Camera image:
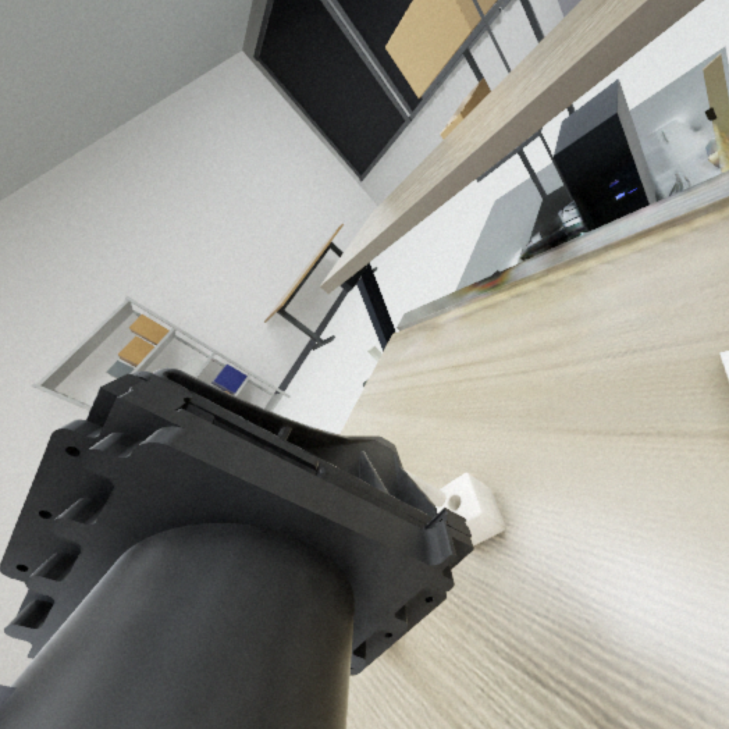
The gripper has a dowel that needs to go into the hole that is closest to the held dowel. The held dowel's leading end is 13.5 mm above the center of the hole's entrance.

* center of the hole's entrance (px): (453, 502)
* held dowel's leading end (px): (441, 500)
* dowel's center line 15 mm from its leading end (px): (421, 488)
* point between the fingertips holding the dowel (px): (380, 447)
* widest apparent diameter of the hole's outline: 17 px
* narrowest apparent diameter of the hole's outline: 13 px
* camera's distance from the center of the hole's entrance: 20.1 cm
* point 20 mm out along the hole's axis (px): (433, 489)
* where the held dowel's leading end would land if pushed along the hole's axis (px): (455, 508)
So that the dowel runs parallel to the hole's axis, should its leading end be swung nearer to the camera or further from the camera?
further
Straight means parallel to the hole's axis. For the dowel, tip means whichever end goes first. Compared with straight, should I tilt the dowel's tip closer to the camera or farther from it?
Farther from the camera.
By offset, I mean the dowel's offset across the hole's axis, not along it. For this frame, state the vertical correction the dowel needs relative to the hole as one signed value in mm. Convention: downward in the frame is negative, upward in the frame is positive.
+2.7 mm
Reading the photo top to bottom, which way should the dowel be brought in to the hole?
Toward the top
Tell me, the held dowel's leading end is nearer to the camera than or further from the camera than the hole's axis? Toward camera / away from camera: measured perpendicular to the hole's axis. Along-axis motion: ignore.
nearer
